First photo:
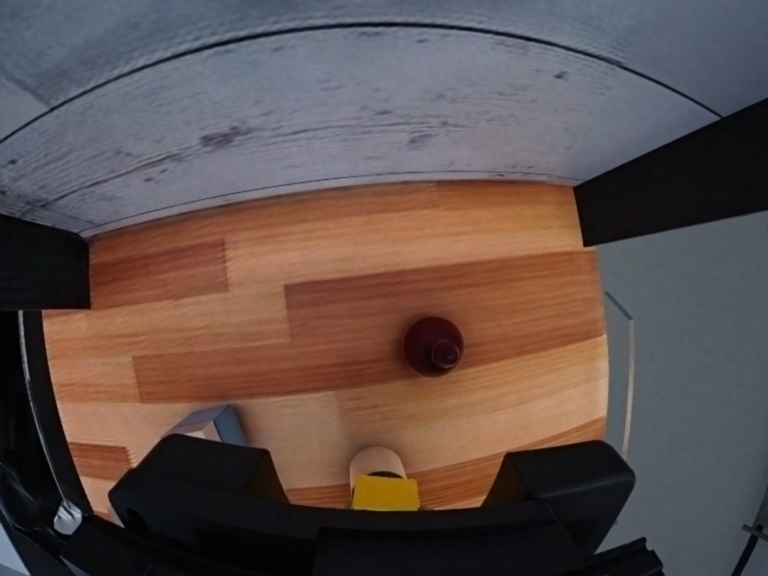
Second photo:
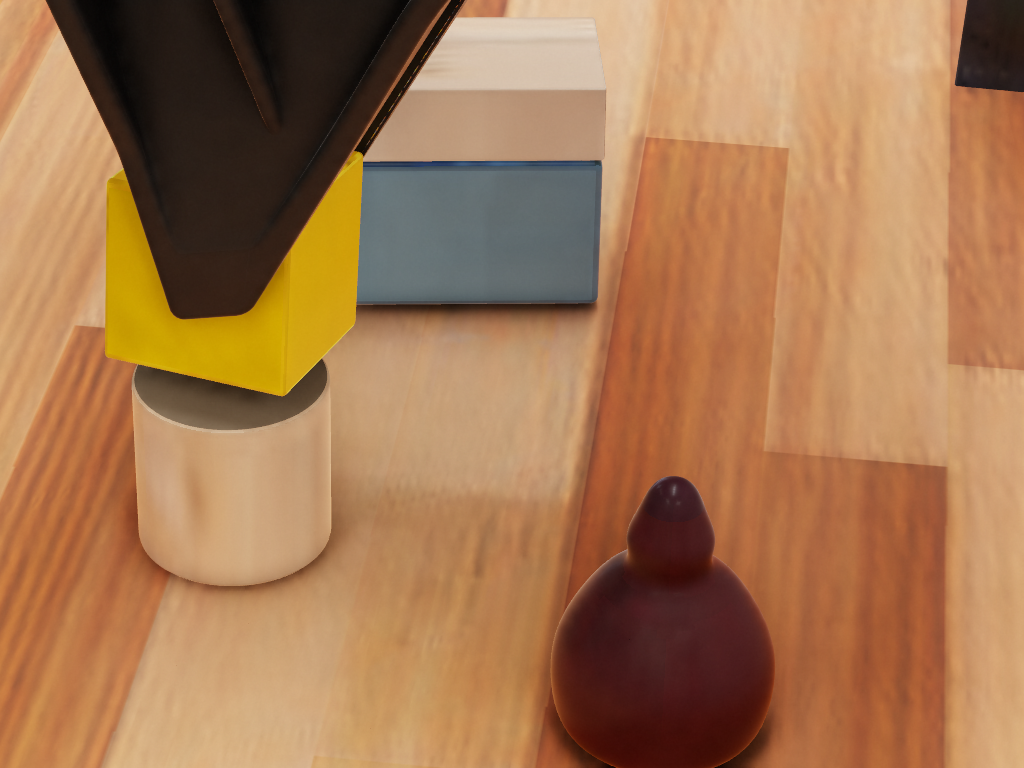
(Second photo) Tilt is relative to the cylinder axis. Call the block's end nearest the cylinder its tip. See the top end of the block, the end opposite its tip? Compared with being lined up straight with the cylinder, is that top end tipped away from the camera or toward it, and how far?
Away from the camera, 6 degrees.
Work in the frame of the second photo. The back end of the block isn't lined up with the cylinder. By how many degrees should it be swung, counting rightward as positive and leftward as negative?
-3°
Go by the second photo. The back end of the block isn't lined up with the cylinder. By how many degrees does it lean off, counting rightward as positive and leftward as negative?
+3°
